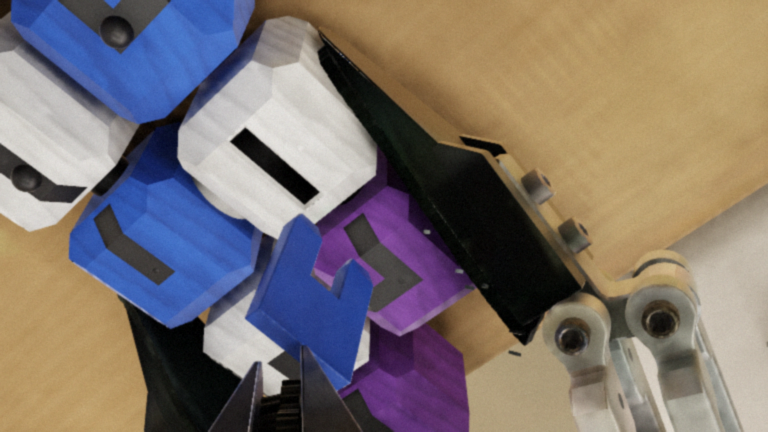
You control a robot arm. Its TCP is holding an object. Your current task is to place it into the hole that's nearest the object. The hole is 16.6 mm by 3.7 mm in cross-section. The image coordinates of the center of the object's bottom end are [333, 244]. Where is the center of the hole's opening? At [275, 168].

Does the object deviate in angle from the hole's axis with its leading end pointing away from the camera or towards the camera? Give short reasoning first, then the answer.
Leading end at [333, 244]
20 mm back along its center line: [302, 339]
If it were straight, that would be at [323, 338]
The difference has a component of 5.6 px away from the camera
At about 5.79 px/mm, that's 5.6 / 5.79 = 1.0 mm
Its tail end leans asin(1.0 / 20) = 3° that way, so its leading end points towards the camera
Final answer: Towards
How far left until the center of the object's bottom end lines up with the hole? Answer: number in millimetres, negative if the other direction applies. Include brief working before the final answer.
Leading end at [333, 244], hole at [275, 168]
Gap along the axis ≈ 17.7 mm
Pushed straight in, it lands at [339, 181]
Its miss has a component of 65.2 px right
Scale that way ≈ 6.02 px/mm
Offset = 65.2 / 6.02 = 10.8 mm
Final answer: 10.8
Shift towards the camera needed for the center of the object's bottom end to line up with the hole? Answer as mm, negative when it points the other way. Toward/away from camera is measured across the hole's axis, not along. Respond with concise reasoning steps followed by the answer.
Leading end at [333, 244], hole at [275, 168]
Gap along the axis ≈ 17.7 mm
Pushed straight in, it lands at [339, 181]
Its miss has a component of 2.0 px away from the camera
Scale that way ≈ 5.1 px/mm
Offset = 2.0 / 5.1 = 0.4 mm
Final answer: 0.4
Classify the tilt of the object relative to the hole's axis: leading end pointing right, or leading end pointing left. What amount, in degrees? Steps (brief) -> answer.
Leading end at [333, 244]
20 mm back along its center line: [302, 339]
If it were straight, that would be at [323, 338]
The difference has a component of 20.6 px left
At about 7.89 px/mm, that's 20.6 / 7.89 = 2.6 mm
Its tail end leans asin(2.6 / 20) = 7° that way, so its leading end points right
Final answer: Right, 7 deg
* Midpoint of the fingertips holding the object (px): [287, 345]
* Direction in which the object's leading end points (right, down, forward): [0.14, -0.57, 0.81]
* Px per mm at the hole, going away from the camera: 5.1
